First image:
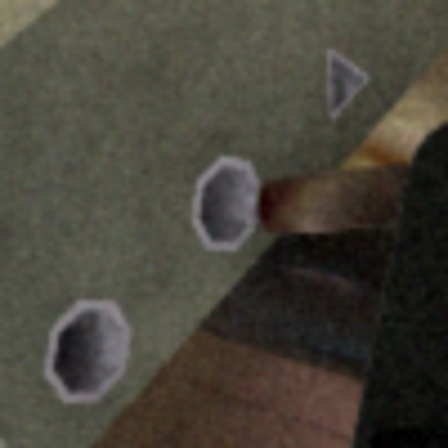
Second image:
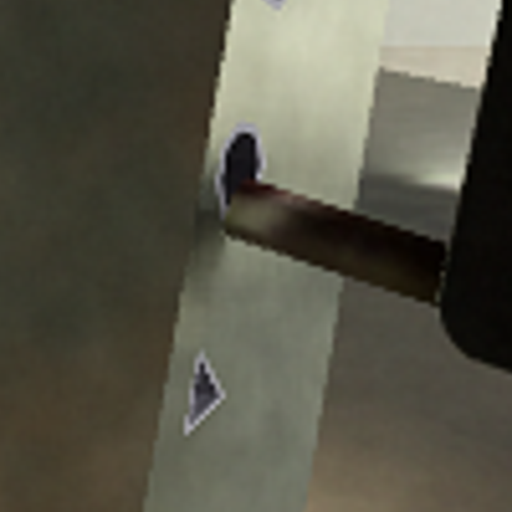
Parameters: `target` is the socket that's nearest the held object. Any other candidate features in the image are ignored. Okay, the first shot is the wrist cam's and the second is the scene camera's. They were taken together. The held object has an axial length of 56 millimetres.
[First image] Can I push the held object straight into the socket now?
No. Swing the held object's tail end 11.2 degrees toward the bottom of the picture and 3.5 degrees nearer to the camera, pivoting on its leading end. Shift the held object 3.4 mm nearer to the camera. Then slide it straight in.
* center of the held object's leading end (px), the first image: x=275, y=205
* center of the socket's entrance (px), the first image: x=228, y=204
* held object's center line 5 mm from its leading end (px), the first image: x=330, y=201
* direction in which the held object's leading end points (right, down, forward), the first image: [-0.89, 0.09, 0.45]
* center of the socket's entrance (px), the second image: x=241, y=172
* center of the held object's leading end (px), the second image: x=240, y=208
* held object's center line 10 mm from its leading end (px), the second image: x=376, y=253
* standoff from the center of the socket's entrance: 1.4 mm
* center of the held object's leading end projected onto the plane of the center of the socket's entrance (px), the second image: x=220, y=205
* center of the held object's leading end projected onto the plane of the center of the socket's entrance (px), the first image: x=260, y=203
